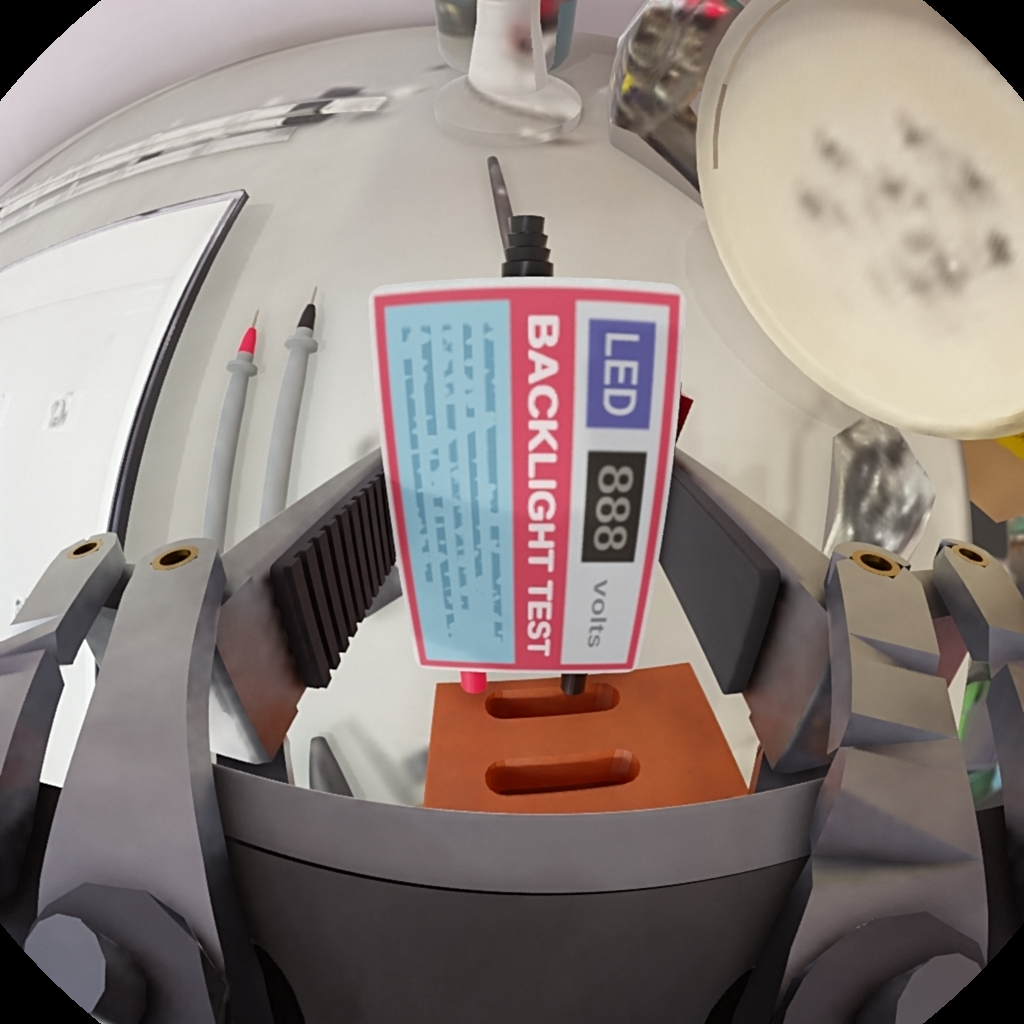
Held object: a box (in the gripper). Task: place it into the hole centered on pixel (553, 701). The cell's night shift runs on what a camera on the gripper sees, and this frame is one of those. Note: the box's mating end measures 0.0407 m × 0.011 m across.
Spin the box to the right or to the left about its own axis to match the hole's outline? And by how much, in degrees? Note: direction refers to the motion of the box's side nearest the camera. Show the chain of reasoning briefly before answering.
Across its leading end, its midline runs from x=461, y=682 to x=585, y=685
Matched to the hole, that would run from x=461, y=687 to x=585, y=681
So it's rolled about 5° to the left
So: 5 degrees right
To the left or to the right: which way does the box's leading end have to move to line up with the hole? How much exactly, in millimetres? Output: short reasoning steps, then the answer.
Leading end at x=523, y=685, hole at x=553, y=701
Gap along the axis ≈ 4.9 mm
Pushed straight in, it lands at x=523, y=695
Its miss has a component of 29.3 px to the left
Scale that way ≈ 3.26 px/mm
Offset = 29.3 / 3.26 = 9.0 mm
So: 9.0 mm right
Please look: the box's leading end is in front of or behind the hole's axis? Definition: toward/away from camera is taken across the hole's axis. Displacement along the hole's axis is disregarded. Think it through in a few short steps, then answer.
Leading end at x=523, y=685, hole at x=553, y=701
Gap along the axis ≈ 4.9 mm
Pushed straight in, it lands at x=523, y=695
Its miss has a component of 5.6 px away from the viewer
Scale that way ≈ 2.39 px/mm
Offset = 5.6 / 2.39 = 2.3 mm
So: Behind
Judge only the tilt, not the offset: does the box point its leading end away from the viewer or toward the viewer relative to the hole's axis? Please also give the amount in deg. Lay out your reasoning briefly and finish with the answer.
If it were straight, the box would be seen about 43° from end-on
It's seen about 42° from end-on
Its rear end leans 43 - 42 = 1° toward the viewer, so its leading end points away from the viewer
So: 1 degree away
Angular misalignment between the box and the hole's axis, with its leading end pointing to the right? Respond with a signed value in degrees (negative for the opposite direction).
-1
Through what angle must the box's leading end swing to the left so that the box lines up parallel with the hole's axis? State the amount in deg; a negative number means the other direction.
-1
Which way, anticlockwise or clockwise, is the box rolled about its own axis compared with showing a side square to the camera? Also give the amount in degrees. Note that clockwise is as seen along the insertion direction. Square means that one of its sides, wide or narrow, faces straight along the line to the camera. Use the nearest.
2 degrees clockwise
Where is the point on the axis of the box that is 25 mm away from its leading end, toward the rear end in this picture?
x=523, y=623
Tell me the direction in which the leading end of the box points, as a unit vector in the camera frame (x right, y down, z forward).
[0.01, 0.90, 0.44]
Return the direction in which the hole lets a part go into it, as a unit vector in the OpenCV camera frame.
[0.04, 0.90, 0.43]
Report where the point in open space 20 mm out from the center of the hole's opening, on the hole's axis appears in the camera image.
x=554, y=654
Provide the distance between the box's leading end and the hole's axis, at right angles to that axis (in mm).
9.3
